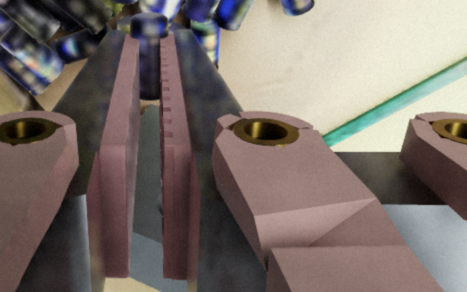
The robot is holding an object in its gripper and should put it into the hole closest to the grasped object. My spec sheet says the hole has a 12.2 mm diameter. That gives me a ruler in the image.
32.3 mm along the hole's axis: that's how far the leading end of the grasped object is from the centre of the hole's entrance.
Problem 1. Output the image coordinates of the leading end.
(150, 95)
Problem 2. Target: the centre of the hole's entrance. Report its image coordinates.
(179, 203)
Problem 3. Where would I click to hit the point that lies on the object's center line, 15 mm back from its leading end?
(149, 30)
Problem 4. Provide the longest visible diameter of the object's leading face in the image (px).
36 px
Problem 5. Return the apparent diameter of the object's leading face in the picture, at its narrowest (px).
13 px
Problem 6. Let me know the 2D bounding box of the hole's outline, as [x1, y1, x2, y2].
[156, 185, 202, 221]
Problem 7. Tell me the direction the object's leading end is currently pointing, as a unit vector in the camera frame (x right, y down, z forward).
[0.04, 0.92, 0.38]
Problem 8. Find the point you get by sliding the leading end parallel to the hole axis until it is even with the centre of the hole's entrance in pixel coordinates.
(151, 189)
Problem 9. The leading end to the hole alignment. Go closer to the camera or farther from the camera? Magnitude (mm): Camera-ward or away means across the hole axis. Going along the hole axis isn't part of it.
closer, 4.4 mm
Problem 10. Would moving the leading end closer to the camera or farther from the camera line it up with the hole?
closer
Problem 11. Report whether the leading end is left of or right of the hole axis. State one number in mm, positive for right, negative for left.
-7.4
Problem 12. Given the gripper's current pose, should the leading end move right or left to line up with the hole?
right
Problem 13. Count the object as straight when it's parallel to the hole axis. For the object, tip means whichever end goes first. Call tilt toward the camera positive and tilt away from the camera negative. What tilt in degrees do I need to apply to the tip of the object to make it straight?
-16°
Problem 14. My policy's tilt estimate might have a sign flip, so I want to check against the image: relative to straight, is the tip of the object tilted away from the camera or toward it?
The tip is tilted toward the camera.
